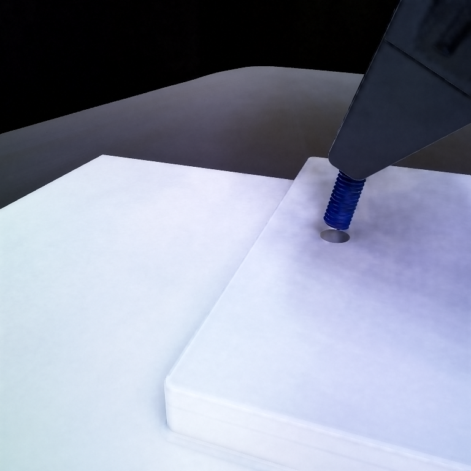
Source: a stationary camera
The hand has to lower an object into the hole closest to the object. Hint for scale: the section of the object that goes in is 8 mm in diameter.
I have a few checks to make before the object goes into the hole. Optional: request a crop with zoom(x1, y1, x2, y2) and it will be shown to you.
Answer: zoom(260, 170, 370, 280)
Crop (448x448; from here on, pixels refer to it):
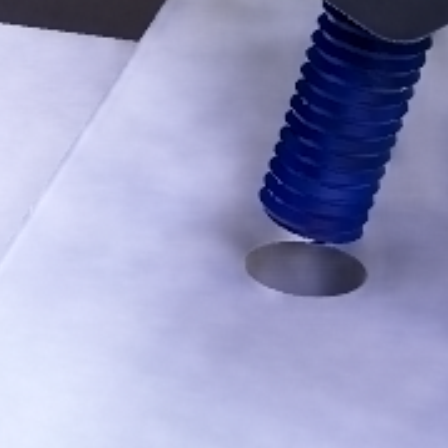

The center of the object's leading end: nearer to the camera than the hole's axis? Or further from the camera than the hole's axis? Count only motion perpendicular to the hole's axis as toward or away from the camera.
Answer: nearer

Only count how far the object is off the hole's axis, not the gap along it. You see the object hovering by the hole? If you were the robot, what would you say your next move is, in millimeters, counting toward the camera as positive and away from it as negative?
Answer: -2.9 mm

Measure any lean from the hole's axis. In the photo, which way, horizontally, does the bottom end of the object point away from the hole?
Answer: Left
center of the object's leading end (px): [309, 216]
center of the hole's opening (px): [305, 267]
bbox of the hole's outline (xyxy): [245, 240, 365, 295]
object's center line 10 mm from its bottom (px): [351, 96]
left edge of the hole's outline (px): [245, 260]
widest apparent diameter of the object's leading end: 112 px
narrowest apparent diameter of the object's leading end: 47 px
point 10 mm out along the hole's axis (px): [320, 148]
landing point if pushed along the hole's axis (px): [301, 283]
